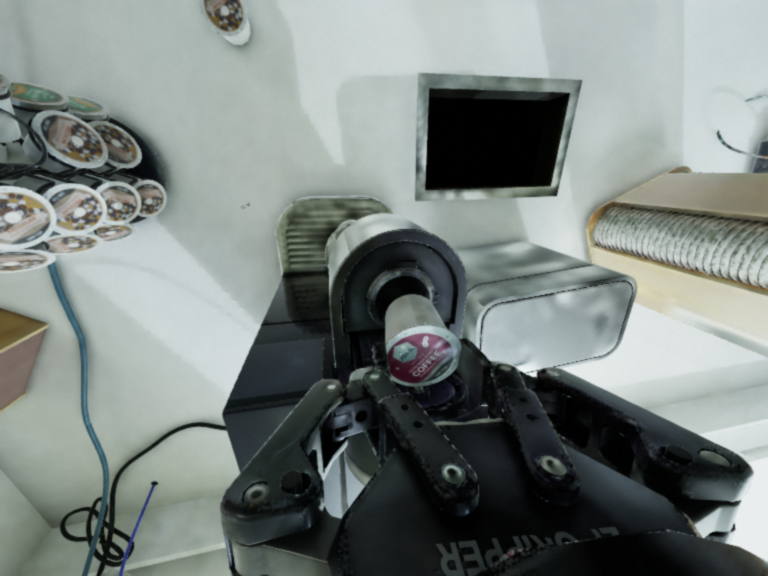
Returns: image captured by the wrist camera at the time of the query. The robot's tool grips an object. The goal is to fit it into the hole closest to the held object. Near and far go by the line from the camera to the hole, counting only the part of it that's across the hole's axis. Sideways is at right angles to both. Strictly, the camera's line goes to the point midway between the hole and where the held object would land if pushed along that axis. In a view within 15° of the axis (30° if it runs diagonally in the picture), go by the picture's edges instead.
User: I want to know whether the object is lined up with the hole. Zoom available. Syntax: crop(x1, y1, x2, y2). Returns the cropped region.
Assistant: crop(340, 280, 470, 410)
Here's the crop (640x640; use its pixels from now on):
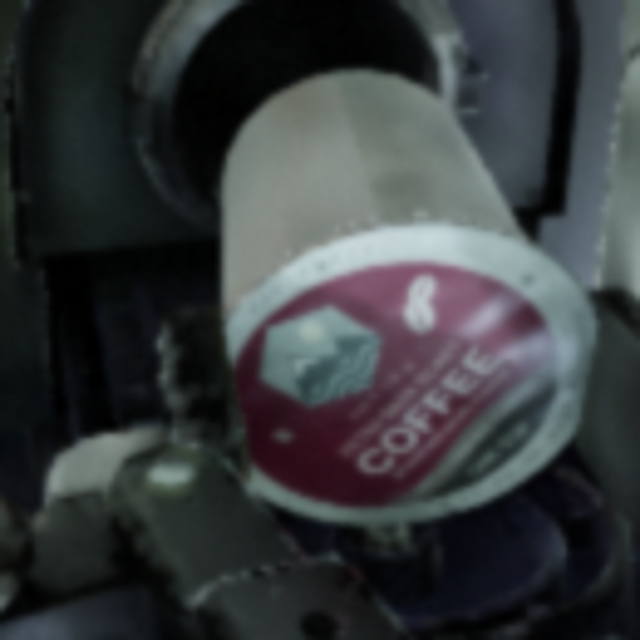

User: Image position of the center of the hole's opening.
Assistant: (308, 109)

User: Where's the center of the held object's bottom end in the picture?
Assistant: (345, 173)

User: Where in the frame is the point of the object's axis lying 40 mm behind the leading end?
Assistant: (395, 359)

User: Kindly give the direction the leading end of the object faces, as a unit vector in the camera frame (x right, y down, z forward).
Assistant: [-0.08, -0.50, 0.86]

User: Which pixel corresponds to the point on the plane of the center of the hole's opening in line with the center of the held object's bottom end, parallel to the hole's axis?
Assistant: (307, 108)

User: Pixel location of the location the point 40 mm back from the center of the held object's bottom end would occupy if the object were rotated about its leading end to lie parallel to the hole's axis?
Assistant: (433, 325)

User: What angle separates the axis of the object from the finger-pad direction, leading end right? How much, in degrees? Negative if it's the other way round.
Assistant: 0

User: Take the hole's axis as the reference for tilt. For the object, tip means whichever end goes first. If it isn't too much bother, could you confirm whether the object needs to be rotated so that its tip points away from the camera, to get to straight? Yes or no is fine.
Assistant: Yes

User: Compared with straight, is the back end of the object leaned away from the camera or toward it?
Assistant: Away from the camera

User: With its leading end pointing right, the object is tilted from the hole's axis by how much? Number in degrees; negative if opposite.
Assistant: 9

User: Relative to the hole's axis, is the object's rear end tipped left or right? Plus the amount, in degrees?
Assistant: Left, 9°

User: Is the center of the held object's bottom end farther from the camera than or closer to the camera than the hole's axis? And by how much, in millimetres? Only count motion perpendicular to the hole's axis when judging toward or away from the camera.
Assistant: 0 mm

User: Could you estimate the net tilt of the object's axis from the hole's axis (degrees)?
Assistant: 10°
